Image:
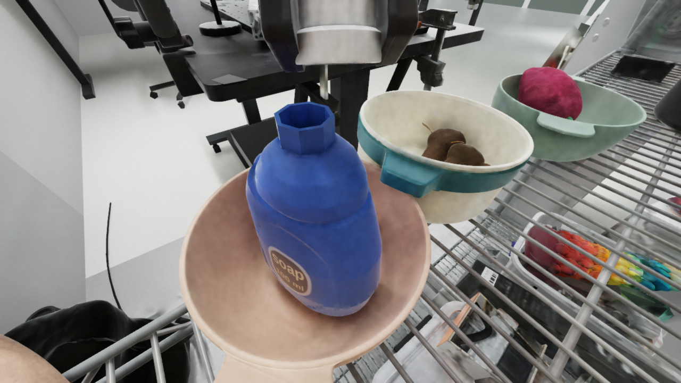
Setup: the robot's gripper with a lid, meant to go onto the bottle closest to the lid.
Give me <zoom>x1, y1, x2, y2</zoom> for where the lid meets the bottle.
<zoom>220, 0, 460, 240</zoom>
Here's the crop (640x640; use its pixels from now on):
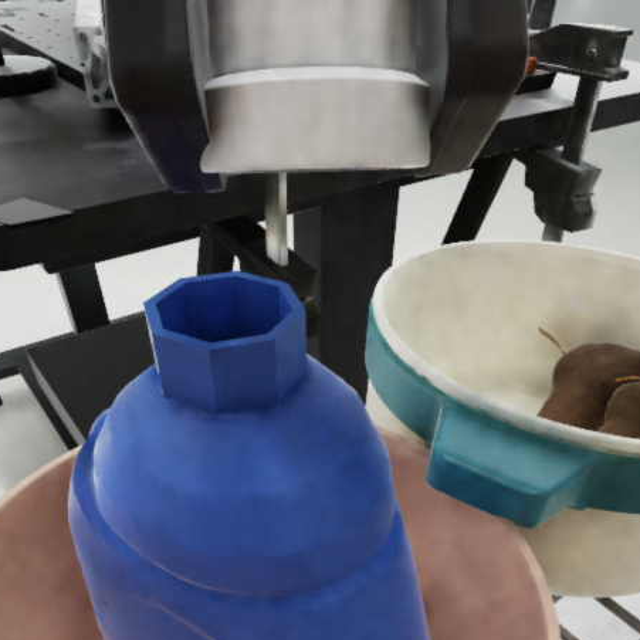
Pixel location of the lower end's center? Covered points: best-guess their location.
(314, 170)
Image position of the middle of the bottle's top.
(224, 305)
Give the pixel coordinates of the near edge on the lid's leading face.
(324, 167)
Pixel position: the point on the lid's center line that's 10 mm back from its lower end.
(312, 56)
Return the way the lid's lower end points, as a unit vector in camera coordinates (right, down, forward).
[0.02, 0.88, 0.47]
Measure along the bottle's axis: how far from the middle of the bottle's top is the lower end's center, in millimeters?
14 mm
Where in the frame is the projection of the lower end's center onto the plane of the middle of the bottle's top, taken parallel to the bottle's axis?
(314, 293)
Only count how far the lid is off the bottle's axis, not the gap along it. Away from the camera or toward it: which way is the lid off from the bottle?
away
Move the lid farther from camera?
No
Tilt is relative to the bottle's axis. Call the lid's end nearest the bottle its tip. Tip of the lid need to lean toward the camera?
No
